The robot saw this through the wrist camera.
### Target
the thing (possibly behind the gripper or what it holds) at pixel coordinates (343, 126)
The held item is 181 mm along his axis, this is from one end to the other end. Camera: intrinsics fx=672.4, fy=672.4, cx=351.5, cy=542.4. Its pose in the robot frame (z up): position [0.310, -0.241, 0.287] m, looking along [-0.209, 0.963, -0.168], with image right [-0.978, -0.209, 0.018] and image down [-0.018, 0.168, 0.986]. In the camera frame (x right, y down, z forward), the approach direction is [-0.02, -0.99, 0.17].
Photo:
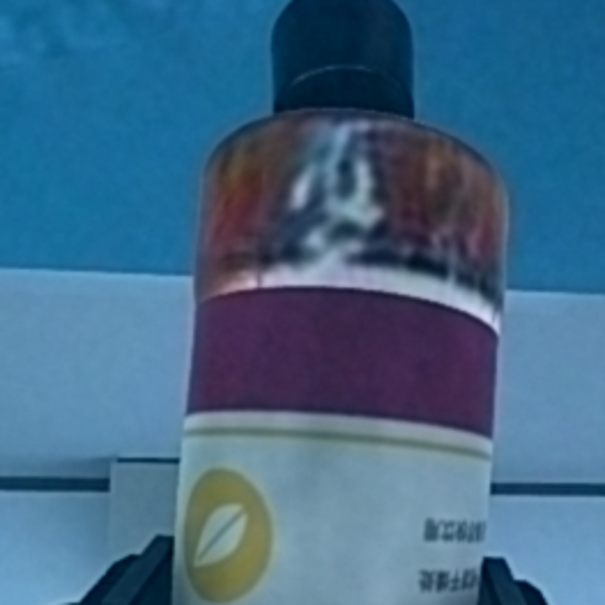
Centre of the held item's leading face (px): (356, 183)
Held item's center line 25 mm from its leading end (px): (346, 305)
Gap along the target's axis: 14.0 mm
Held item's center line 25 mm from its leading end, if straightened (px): (358, 294)
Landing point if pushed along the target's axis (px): (354, 124)

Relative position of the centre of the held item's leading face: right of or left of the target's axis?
Right

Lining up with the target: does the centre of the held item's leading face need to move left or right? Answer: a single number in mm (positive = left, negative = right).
2.3

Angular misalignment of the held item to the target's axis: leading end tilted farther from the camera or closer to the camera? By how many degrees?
13° closer

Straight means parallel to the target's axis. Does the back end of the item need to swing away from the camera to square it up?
No

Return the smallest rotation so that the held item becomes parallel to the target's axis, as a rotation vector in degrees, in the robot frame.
[14, -3, 0]

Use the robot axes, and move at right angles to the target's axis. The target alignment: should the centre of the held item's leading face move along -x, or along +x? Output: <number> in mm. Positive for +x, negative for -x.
2.2

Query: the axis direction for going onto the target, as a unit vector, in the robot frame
[0.00, 0.00, -1.00]

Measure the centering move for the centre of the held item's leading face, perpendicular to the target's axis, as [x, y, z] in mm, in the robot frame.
[2.2, 0.7, 0.0]
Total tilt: 15°
